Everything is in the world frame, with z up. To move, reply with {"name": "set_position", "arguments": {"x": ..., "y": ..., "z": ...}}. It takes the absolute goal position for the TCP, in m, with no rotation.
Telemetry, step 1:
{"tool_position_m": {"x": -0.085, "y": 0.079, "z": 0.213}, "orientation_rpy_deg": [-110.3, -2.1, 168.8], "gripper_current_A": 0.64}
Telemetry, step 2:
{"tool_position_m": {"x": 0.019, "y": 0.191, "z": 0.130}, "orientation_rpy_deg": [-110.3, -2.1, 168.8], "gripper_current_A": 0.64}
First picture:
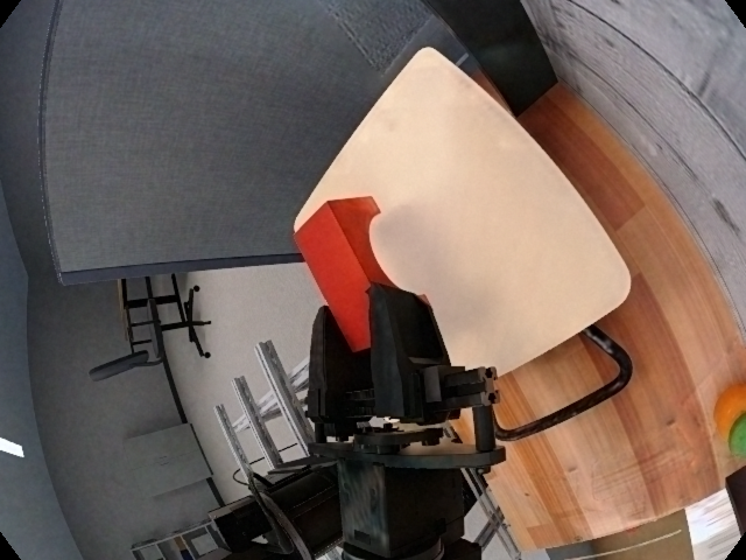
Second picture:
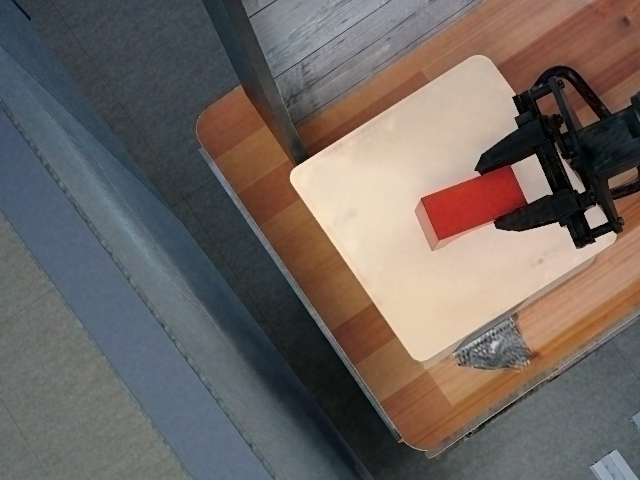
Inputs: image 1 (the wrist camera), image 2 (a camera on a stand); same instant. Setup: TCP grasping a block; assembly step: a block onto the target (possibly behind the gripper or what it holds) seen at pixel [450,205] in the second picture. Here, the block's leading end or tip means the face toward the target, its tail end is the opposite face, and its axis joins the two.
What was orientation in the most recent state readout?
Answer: [-110.3, -2.1, 168.8]

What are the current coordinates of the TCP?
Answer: {"x": 0.019, "y": 0.191, "z": 0.130}

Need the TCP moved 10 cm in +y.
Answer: {"name": "set_position", "arguments": {"x": 0.019, "y": 0.291, "z": 0.130}}

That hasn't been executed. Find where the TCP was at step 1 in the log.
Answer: {"x": -0.085, "y": 0.079, "z": 0.213}
